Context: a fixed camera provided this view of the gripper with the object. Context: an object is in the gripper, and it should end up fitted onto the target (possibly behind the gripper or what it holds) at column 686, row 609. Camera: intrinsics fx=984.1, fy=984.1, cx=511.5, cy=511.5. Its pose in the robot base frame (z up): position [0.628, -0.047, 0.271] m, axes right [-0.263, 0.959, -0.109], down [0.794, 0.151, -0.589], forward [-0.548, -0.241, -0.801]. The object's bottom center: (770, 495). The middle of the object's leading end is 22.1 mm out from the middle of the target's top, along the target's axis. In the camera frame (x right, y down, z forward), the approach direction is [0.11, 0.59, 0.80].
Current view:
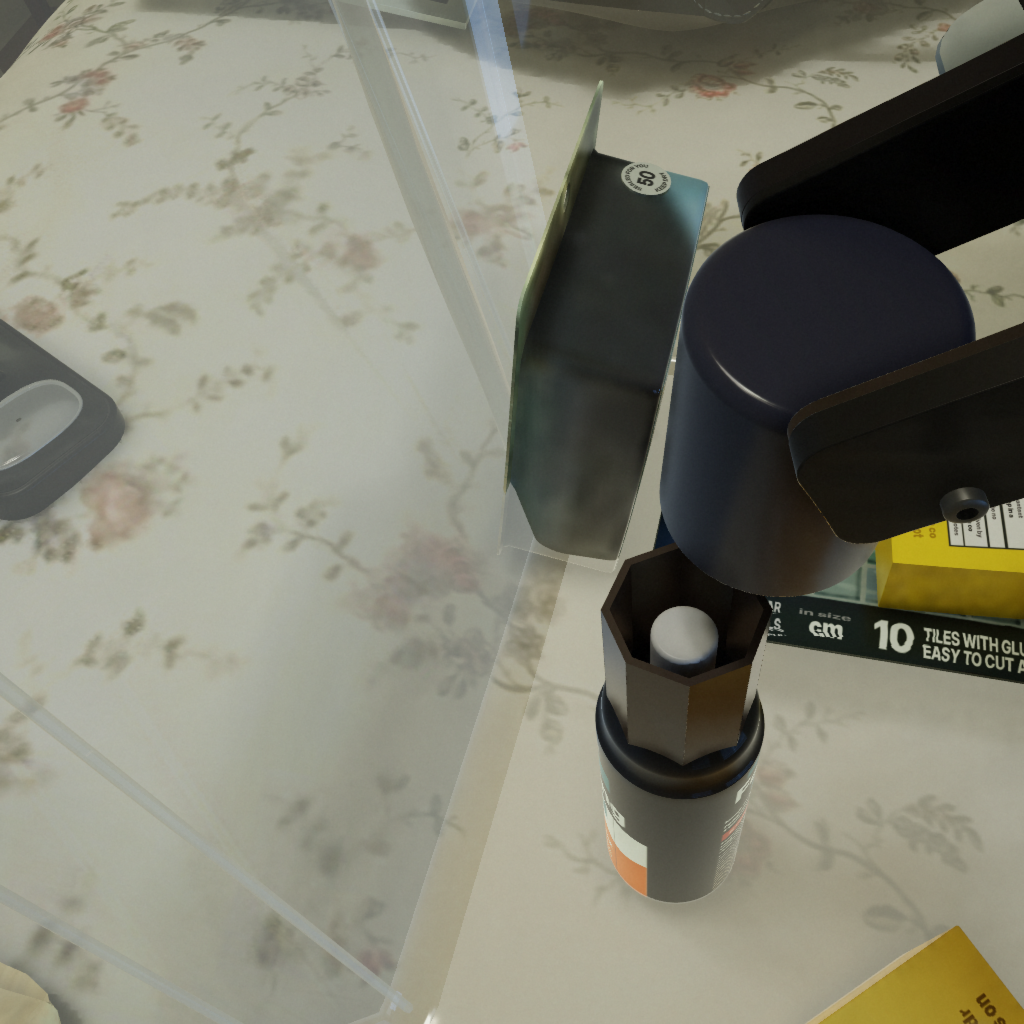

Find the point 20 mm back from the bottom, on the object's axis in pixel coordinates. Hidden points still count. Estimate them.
(793, 424)

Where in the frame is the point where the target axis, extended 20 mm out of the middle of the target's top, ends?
(690, 543)

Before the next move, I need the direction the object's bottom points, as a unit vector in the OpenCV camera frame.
[0.07, 0.48, 0.88]

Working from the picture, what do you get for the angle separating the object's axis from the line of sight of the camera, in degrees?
31

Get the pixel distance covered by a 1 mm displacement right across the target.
5.9

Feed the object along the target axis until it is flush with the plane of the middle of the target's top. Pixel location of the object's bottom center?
(757, 572)

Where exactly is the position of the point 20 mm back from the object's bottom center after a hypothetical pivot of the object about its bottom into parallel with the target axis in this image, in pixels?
(785, 409)

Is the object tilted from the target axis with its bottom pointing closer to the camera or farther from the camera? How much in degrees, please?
7 degrees farther

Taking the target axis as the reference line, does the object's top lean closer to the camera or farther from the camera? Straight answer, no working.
closer

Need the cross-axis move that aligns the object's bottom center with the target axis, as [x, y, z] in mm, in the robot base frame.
[9.8, -10.8, 0.0]

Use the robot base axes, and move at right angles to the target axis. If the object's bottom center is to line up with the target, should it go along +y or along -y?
-y

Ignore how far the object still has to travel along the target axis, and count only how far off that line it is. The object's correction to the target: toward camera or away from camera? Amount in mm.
Toward camera, 9.4 mm.

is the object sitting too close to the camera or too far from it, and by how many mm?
too far from the camera, 9.4 mm

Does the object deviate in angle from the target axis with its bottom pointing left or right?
left

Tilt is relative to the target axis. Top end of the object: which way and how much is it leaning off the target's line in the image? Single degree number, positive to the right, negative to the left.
4°

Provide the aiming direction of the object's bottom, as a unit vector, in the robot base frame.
[-0.12, -0.07, -0.99]

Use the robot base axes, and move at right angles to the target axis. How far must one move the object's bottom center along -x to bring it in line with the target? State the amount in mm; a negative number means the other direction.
-9.8
